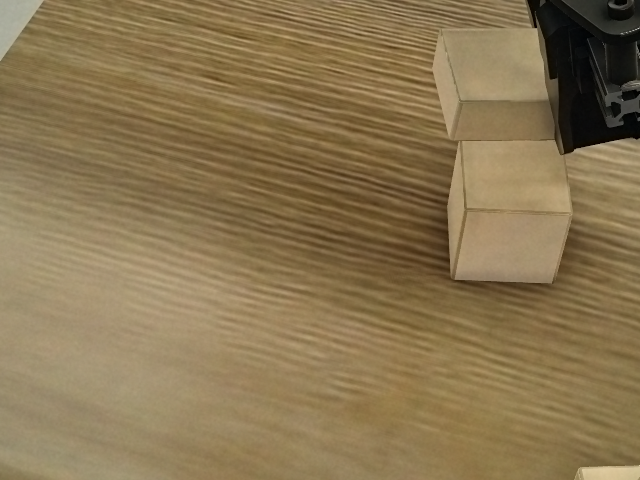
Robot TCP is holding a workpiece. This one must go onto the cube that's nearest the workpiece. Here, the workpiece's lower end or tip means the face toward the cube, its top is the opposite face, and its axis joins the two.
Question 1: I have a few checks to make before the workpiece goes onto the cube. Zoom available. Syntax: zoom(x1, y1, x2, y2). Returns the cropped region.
zoom(300, 40, 640, 380)
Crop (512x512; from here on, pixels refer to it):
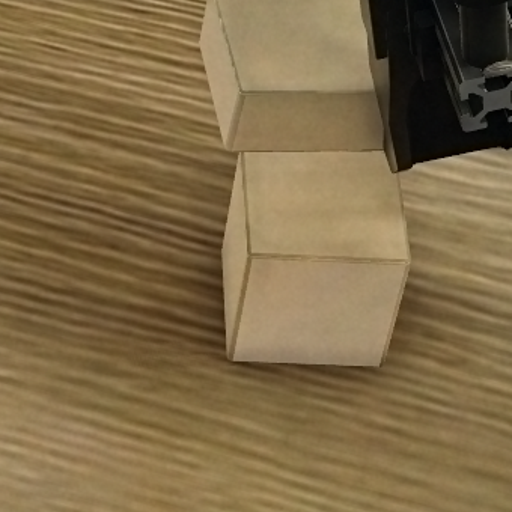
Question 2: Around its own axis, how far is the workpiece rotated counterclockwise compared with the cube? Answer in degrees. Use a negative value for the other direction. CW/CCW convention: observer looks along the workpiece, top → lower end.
+7
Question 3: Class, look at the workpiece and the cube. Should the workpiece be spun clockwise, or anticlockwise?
clockwise
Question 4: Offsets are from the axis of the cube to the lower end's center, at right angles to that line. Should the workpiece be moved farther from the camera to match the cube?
No
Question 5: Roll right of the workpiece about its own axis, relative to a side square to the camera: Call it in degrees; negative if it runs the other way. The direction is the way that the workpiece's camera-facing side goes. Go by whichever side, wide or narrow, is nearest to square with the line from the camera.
+24
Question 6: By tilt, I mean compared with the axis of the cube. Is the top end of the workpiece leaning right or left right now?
Right
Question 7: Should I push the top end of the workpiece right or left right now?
Left
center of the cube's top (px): (323, 201)
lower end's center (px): (378, 94)
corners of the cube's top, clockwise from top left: (237, 142), (397, 149), (414, 263), (245, 256)
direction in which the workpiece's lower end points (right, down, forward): [-0.09, 0.66, 0.75]
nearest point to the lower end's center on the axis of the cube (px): (347, 97)
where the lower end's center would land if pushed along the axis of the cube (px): (353, 199)
